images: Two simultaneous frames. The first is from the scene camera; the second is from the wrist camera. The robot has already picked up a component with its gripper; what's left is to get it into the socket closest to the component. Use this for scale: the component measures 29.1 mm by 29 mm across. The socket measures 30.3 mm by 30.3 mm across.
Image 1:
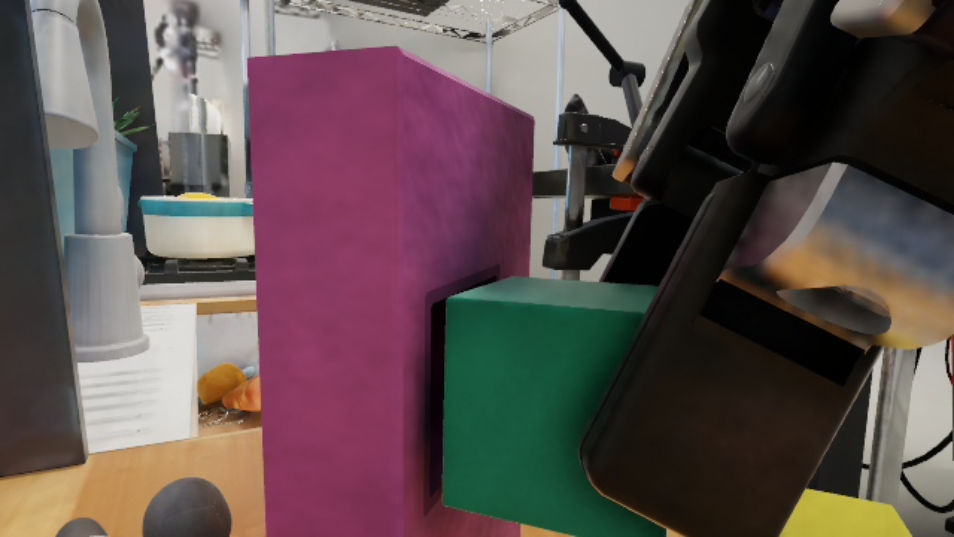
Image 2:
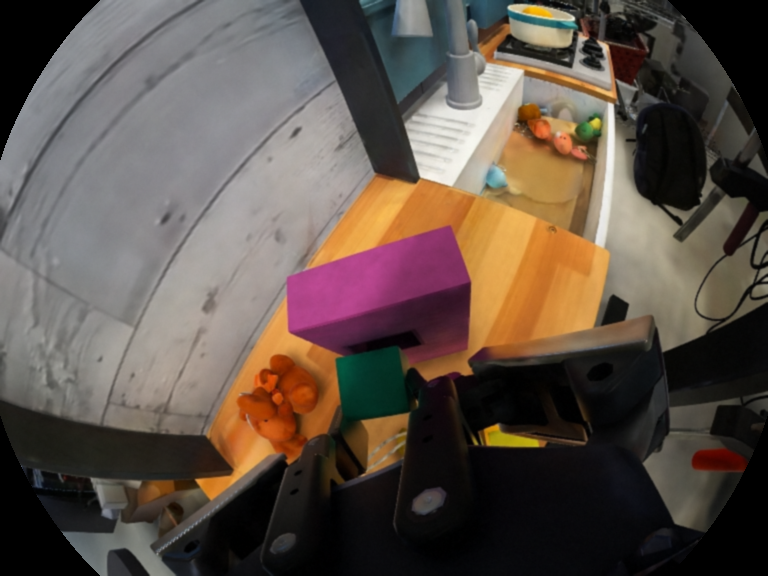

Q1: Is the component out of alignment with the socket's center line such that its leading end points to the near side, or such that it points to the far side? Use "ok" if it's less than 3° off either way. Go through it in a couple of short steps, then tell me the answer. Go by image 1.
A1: If it were straight, the component would be seen about 72° from end-on
It's seen about 71° from end-on
Its back end leans 72 - 71 = 1° to the near side, so its leading end points to the far side
Answer: ok
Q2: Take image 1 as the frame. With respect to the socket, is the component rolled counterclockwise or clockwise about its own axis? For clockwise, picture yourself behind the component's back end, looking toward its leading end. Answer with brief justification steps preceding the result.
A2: Across its leading end, its midline runs from (477, 463) to (482, 284)
Matched to the socket, that would run from (479, 461) to (481, 285)
So it's rolled about 3° clockwise
Answer: clockwise
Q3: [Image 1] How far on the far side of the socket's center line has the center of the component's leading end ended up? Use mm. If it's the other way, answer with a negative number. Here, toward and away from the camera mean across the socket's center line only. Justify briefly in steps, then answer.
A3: Image 1: leading end at (480, 375), socket at (467, 373)
Image 2: leading end at (374, 357), socket at (387, 345)
Let g be the gap along the axis, d the offset away from image 1's camera, and s the offset downward in image 1
s ≈ 0.1 mm
In image 1 it looks 2.1 mm out along the axis: 0.94 g + 0.34 d = 2.1
In image 2 it looks -7.2 mm across the axis (right is positive): 0.99 d - 0.13 s = -7.2
Solving: g = 4.9 mm, d = -7.3 mm
Answer: -7.3
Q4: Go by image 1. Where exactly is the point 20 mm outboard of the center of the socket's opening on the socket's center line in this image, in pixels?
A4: (582, 389)
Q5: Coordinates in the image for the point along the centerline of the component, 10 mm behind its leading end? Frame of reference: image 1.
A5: (541, 383)
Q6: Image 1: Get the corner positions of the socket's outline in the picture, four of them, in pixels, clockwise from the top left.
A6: (431, 304), (496, 275), (493, 421), (429, 499)
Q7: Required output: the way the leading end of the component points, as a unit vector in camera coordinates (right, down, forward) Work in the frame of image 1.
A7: [-0.93, -0.06, 0.35]
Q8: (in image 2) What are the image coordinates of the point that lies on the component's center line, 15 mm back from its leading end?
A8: (378, 387)
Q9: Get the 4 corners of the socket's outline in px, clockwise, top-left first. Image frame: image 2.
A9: (346, 346), (411, 330), (421, 344), (368, 357)
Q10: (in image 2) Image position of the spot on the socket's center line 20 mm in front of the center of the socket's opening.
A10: (394, 385)
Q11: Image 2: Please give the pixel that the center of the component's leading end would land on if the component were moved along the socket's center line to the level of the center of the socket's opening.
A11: (372, 348)
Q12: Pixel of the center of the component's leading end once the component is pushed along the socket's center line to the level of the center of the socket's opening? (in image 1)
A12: (452, 371)
